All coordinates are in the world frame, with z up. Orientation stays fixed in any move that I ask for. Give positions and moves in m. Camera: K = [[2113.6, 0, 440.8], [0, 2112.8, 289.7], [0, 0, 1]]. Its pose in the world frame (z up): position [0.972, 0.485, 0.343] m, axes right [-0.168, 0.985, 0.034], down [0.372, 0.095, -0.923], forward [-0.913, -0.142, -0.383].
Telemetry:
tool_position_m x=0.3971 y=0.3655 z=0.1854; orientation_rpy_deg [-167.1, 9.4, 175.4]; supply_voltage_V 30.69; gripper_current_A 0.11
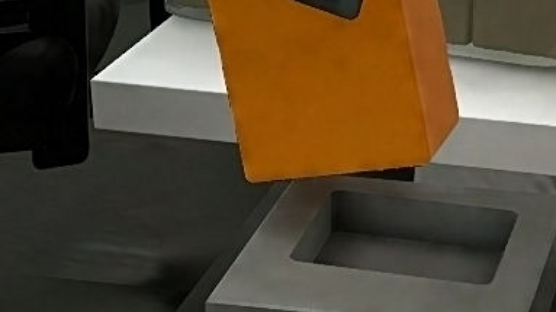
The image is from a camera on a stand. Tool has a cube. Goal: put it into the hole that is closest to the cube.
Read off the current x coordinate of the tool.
0.3971 m
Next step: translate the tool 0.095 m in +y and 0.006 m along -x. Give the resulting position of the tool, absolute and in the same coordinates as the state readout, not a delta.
x=0.3911 y=0.4605 z=0.1854
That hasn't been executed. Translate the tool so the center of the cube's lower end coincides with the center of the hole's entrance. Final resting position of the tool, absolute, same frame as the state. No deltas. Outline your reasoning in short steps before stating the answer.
Now at x=0.3971 y=0.3655 z=0.1854
Move by x=0.0217 y=0.0193 z=-0.0151
x: 0.3971 + 0.0217 = 0.4188
y: 0.3655 + 0.0193 = 0.3848
z: 0.1854 - 0.0151 = 0.1703
=> x=0.4188 y=0.3848 z=0.1703
